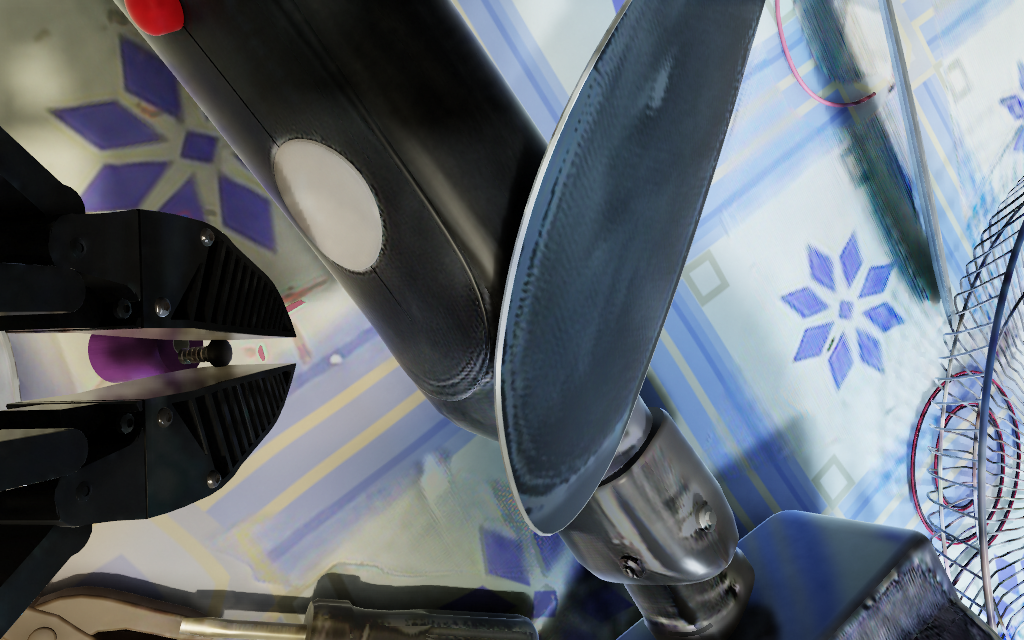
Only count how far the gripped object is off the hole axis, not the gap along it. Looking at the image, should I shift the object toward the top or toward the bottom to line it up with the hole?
Shift it toward the top of the image.
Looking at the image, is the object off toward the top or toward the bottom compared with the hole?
It's off toward the bottom of the image.
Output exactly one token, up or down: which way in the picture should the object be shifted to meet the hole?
up
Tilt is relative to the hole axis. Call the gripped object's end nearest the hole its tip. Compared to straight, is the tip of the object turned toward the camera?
No
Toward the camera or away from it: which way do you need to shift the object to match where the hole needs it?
Away
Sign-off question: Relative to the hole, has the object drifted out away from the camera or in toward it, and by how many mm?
In toward the camera, 7.4 mm
